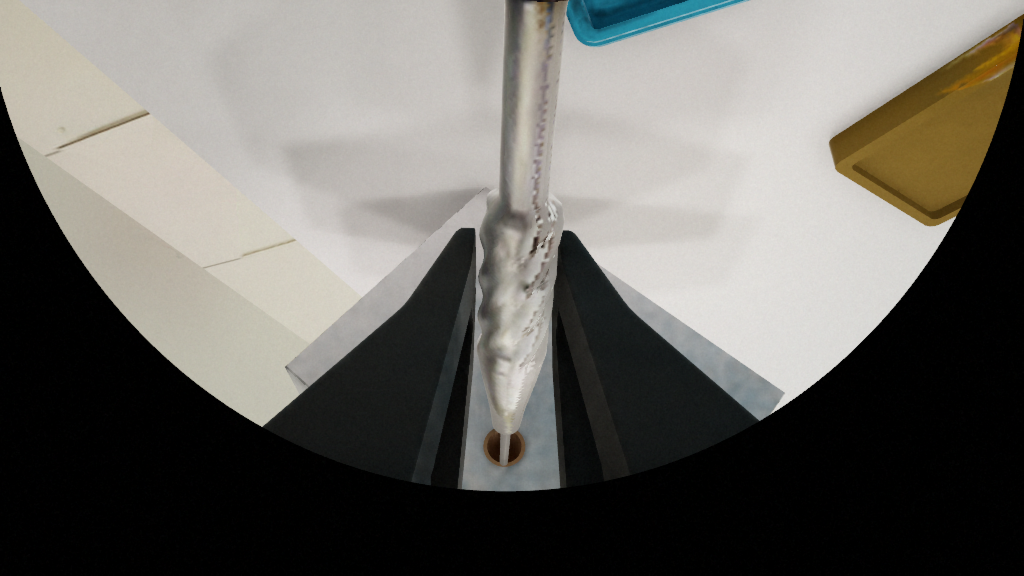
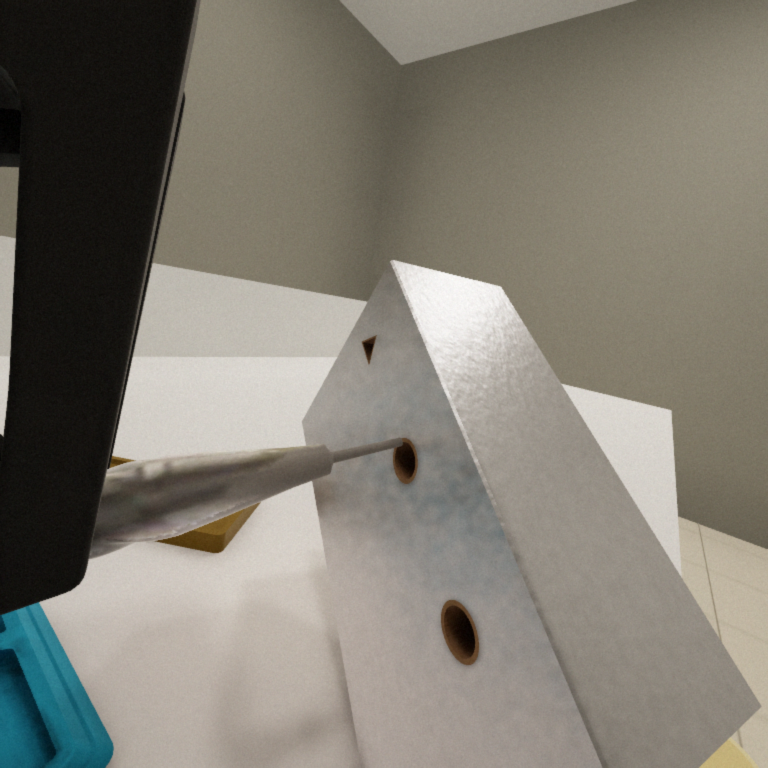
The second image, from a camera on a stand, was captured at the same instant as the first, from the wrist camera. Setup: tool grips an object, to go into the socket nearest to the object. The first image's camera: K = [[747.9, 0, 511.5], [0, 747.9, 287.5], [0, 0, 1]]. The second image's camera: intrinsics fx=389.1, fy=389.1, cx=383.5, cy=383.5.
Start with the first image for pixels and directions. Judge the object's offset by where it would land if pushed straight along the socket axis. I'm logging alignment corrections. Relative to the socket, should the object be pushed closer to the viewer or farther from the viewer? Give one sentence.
It should be pushed farther from the viewer.

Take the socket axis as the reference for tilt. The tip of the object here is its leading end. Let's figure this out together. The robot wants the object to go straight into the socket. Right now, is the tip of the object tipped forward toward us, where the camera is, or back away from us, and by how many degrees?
Forward toward us, 11 degrees.

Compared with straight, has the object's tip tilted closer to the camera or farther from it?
Closer to the camera.
